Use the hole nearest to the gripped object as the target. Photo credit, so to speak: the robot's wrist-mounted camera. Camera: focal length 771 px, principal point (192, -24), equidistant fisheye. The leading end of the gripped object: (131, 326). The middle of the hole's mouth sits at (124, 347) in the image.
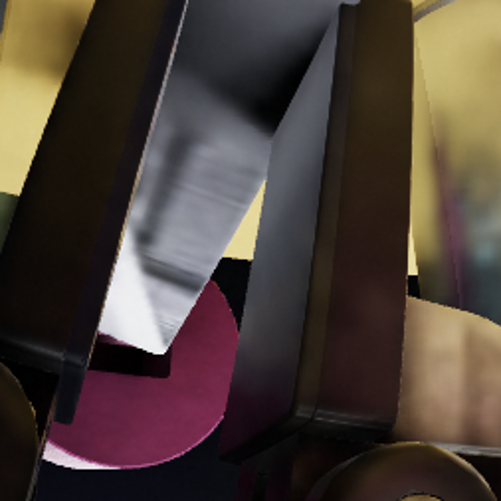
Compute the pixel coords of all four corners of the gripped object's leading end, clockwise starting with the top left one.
(102, 296), (174, 323), (162, 357), (88, 329)
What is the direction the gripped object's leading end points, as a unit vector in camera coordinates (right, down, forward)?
[-0.19, 0.68, 0.71]
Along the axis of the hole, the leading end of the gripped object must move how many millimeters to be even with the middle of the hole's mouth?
1.0 mm
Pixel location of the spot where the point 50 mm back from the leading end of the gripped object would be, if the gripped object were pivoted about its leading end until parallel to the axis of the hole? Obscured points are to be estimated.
(208, 261)
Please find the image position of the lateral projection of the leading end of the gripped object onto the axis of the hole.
(125, 347)
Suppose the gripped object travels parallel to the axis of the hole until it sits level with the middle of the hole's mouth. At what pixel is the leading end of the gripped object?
(130, 327)
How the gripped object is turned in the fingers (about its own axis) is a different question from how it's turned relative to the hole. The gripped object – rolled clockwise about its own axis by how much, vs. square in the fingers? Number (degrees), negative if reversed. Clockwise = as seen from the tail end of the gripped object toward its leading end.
7
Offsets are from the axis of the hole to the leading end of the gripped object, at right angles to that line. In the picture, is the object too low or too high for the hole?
It's too high in the picture.
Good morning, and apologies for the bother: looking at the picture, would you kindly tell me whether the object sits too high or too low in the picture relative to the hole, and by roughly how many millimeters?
Too high, by 4.2 mm
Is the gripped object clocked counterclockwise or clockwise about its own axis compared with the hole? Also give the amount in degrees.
Clockwise, 16°
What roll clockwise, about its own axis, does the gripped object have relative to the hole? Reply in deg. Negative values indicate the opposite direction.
16
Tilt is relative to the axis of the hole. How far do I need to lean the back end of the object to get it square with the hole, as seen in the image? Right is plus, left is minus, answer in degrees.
5°
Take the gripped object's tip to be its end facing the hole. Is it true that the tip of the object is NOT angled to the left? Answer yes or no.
yes
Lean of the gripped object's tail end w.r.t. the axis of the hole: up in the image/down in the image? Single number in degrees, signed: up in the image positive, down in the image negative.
6
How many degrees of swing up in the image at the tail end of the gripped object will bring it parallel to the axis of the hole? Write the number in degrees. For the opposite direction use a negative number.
-6
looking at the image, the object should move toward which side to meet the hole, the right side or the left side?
the left side
